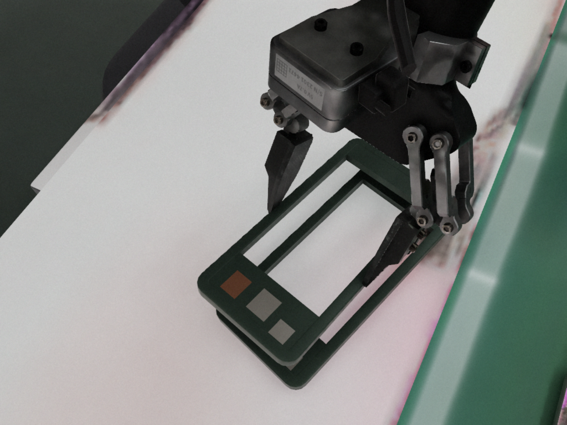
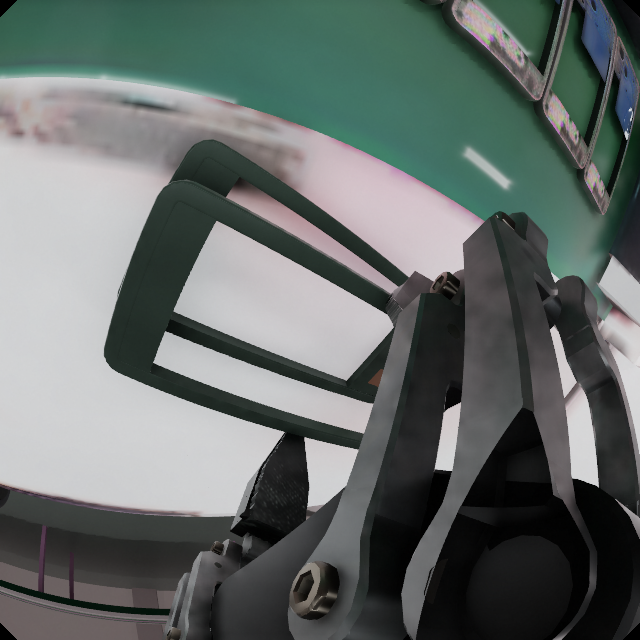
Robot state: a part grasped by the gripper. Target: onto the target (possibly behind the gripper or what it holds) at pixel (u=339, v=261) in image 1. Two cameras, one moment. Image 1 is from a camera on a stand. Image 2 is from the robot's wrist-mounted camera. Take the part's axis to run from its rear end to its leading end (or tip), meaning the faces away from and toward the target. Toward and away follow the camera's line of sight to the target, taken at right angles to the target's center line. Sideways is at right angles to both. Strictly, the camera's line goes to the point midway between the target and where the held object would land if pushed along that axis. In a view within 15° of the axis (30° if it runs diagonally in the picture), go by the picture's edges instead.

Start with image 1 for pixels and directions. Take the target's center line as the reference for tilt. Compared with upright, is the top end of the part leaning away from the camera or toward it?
away
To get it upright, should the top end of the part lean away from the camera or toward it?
toward
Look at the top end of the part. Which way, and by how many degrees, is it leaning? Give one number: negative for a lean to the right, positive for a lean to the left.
-7°
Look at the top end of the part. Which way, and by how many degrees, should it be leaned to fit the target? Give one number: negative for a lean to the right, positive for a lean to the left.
+7°
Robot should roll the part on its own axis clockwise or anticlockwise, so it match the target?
clockwise
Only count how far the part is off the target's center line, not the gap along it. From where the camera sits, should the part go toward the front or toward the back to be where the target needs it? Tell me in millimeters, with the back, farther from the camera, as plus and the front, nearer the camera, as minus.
-6 mm
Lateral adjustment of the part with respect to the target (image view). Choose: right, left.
Right
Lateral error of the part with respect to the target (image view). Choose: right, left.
Left
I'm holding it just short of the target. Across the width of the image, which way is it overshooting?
To the left.
